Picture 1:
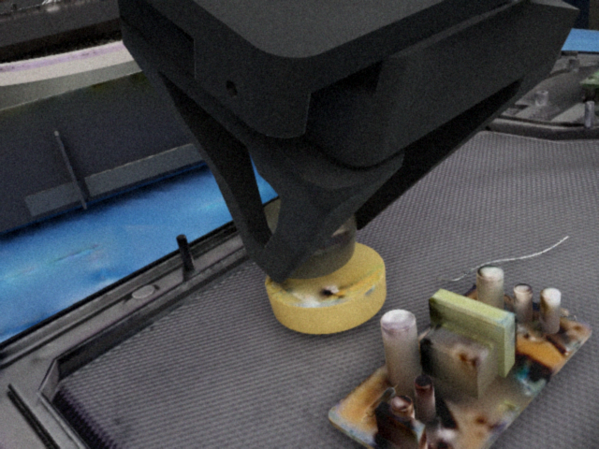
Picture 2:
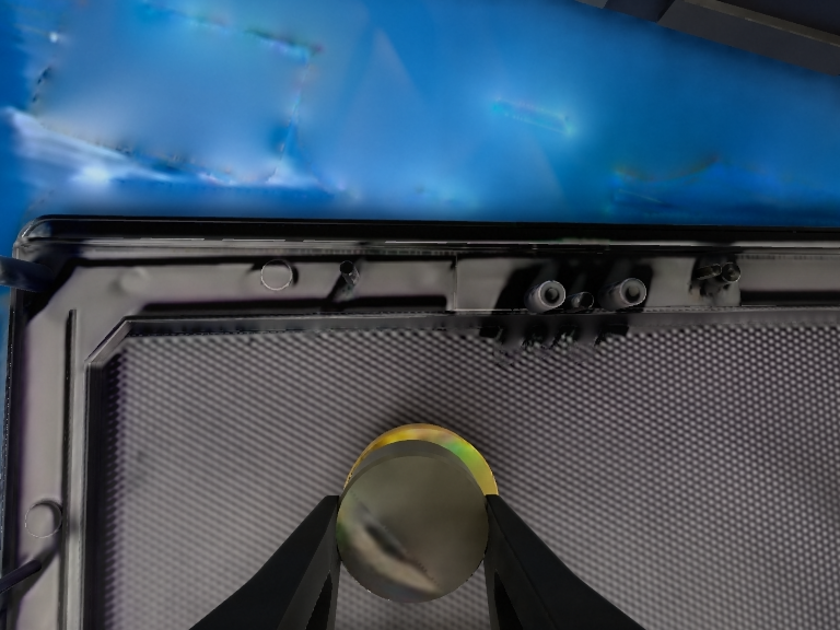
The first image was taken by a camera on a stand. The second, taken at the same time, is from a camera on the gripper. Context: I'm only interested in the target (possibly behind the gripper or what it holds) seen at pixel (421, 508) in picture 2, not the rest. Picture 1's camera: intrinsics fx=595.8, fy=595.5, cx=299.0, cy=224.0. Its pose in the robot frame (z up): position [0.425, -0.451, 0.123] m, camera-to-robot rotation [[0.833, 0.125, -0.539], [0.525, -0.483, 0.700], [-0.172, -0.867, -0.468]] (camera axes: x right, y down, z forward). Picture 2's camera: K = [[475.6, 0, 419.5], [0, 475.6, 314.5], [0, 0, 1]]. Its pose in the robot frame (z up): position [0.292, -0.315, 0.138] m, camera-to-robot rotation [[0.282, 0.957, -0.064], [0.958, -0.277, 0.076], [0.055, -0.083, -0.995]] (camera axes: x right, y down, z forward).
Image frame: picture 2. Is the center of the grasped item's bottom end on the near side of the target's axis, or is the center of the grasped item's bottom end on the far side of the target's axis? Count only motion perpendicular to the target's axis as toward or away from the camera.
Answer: Near side

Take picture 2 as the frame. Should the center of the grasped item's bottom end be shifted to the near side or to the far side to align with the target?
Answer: Far side

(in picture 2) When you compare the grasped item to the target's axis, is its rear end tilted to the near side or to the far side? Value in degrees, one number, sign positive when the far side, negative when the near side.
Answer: 9

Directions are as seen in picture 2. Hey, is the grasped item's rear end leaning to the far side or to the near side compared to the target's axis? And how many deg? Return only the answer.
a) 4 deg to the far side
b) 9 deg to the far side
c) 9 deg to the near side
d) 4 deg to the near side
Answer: b

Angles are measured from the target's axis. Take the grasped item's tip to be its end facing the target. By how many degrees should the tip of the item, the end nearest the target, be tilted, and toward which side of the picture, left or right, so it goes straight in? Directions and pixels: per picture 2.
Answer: 3° to the left

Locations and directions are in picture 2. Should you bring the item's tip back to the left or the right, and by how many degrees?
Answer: The left, 3°

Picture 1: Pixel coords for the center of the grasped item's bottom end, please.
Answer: [306, 246]

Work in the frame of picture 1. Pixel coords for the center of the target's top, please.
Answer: [323, 270]

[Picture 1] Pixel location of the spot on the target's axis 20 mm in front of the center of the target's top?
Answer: [313, 216]

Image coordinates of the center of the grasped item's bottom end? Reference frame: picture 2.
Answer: [411, 506]

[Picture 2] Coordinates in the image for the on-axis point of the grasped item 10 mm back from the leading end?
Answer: [412, 530]

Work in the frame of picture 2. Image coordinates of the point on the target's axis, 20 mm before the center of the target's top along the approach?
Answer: [426, 539]

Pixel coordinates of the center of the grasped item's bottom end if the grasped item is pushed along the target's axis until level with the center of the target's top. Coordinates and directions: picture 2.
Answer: [410, 494]

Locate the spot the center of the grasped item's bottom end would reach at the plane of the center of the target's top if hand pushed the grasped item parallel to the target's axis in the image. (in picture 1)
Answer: [311, 271]

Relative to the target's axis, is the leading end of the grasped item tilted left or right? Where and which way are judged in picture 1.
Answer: Left

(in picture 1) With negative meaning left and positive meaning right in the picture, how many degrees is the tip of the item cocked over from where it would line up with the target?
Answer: -4°
